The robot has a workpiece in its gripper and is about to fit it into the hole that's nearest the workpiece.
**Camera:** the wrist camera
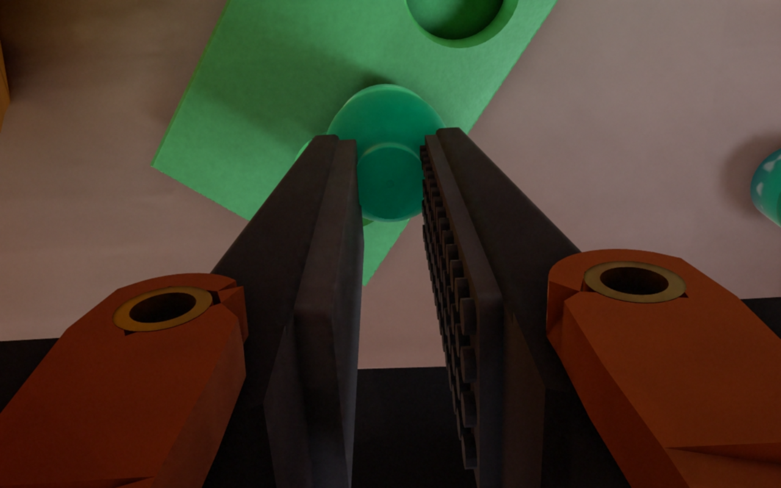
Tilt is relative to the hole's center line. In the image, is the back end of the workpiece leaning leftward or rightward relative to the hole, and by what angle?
Rightward, 2.9°
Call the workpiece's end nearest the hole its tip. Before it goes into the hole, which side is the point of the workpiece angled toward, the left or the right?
It's angled toward the left.
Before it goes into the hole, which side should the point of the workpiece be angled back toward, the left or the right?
It should be angled back toward the right.
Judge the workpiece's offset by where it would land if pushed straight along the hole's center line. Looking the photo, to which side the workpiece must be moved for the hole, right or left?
Left
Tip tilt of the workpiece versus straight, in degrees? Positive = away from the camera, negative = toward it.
+2.6°
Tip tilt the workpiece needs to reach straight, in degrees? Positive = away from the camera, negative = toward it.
-2.6°
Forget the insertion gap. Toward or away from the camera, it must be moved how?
Away from the camera
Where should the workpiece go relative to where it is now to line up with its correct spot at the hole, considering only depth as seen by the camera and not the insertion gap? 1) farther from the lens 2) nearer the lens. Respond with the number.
1
